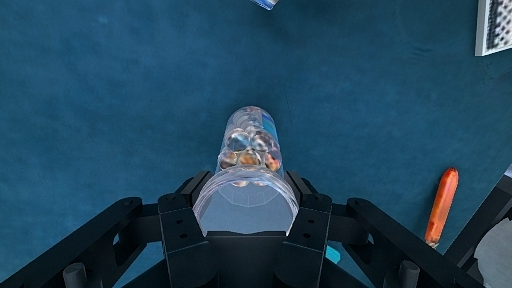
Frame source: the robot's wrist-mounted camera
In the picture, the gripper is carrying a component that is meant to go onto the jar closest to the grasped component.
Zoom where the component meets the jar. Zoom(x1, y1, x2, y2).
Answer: zoom(150, 110, 310, 270)
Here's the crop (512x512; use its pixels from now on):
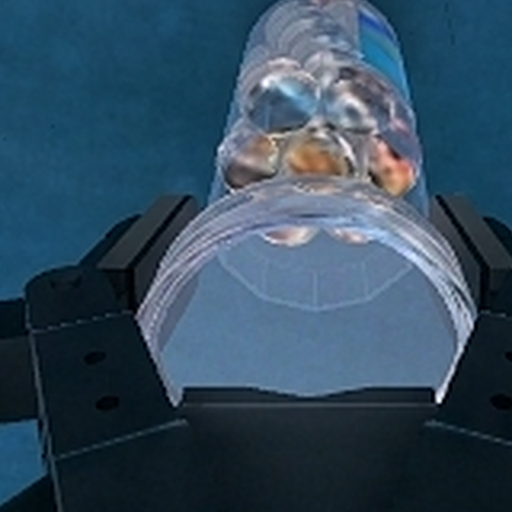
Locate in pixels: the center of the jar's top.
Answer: (319, 218)
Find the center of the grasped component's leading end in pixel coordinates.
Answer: (310, 324)
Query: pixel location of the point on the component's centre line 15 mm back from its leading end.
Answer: (311, 376)
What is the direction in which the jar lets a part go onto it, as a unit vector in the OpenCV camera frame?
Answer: [-0.04, -0.37, 0.93]
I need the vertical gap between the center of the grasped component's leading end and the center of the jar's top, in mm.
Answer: 34.2 mm
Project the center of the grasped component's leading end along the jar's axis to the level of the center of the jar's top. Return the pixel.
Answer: (309, 221)
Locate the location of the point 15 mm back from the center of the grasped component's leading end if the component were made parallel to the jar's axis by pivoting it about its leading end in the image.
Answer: (311, 388)
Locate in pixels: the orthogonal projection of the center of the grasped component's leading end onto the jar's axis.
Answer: (322, 321)
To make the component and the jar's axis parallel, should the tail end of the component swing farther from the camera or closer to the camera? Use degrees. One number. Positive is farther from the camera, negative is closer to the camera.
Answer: 8
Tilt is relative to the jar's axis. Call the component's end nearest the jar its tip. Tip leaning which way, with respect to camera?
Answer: Away from the camera.
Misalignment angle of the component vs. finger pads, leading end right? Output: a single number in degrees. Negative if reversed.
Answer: -1
